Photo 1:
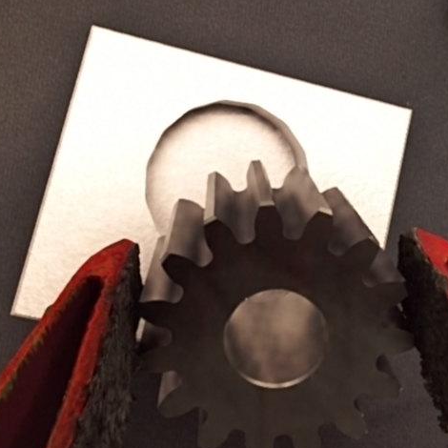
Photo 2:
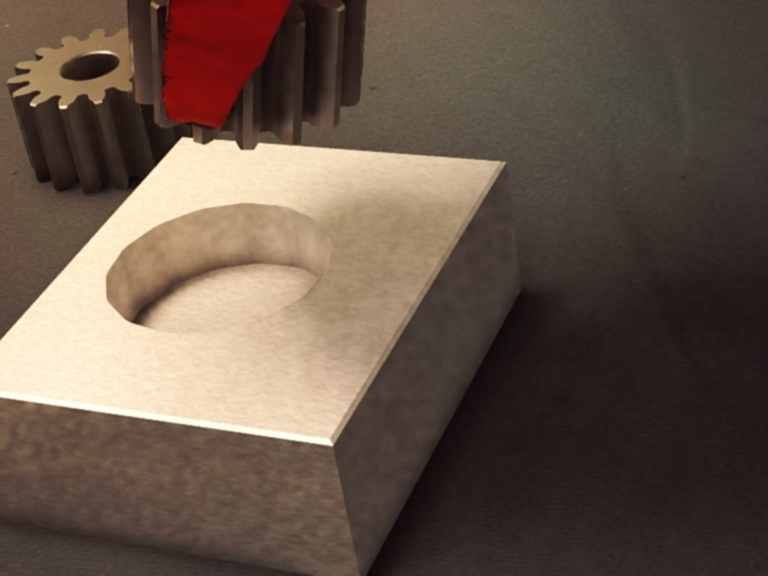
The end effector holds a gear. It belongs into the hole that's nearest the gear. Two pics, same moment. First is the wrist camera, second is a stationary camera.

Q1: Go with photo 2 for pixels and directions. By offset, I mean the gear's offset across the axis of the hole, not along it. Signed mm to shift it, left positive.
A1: 12.9 mm

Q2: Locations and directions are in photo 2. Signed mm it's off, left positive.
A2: -12.9 mm

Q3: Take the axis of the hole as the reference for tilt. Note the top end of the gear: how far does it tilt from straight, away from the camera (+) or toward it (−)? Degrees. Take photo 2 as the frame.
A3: -10°

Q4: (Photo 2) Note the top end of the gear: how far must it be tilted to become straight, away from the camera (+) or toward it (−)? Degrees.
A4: 10°

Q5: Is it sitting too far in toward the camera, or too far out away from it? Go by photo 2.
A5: Too far in toward the camera

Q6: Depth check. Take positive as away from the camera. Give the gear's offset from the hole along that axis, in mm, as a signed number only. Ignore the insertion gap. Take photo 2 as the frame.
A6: -2.5

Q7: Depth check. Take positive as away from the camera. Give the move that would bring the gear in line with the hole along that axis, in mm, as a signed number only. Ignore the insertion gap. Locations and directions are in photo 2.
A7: +2.5

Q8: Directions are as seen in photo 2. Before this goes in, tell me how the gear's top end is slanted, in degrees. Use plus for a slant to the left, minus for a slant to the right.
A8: -10°
